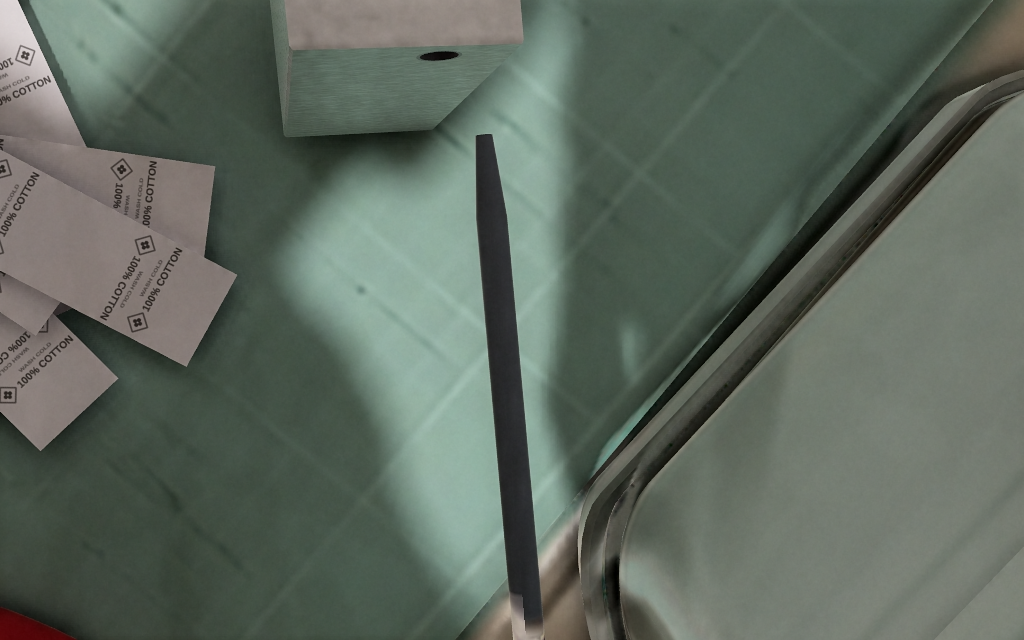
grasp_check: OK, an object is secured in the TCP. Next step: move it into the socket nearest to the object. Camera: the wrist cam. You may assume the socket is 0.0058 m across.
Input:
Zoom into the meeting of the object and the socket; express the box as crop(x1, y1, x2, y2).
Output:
crop(270, 0, 730, 460)
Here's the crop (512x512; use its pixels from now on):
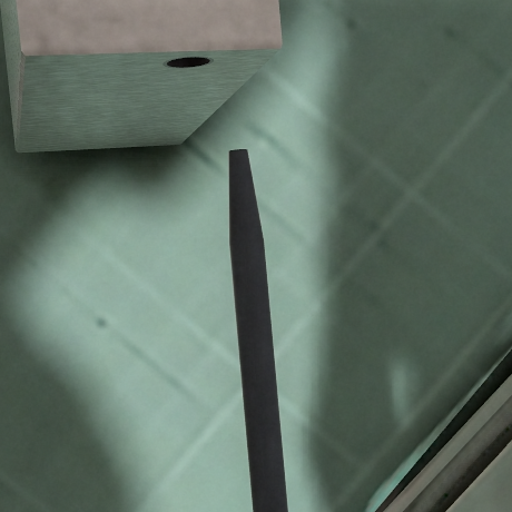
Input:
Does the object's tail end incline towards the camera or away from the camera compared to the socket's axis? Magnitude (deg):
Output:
0°
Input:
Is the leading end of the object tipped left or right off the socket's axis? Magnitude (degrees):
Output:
0°
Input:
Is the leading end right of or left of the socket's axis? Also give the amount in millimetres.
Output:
Right, 5.5 mm
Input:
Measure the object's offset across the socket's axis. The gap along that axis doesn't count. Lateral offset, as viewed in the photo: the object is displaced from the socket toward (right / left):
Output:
Right
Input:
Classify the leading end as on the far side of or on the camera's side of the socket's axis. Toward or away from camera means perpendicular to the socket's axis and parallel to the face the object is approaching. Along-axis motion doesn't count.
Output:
Camera's side
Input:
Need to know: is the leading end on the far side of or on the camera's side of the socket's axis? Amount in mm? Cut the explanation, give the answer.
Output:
Camera's side, 3.5 mm
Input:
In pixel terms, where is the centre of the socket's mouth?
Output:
[188, 62]
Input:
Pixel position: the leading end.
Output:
[238, 150]
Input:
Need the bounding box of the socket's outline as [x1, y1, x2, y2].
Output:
[166, 57, 210, 67]
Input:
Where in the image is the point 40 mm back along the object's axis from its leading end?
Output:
[265, 451]
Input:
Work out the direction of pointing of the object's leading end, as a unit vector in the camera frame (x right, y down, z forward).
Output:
[-0.09, -0.99, -0.07]
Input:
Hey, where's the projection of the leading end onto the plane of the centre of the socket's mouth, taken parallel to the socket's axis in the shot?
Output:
[229, 52]
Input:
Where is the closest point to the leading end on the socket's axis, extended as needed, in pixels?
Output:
[197, 157]
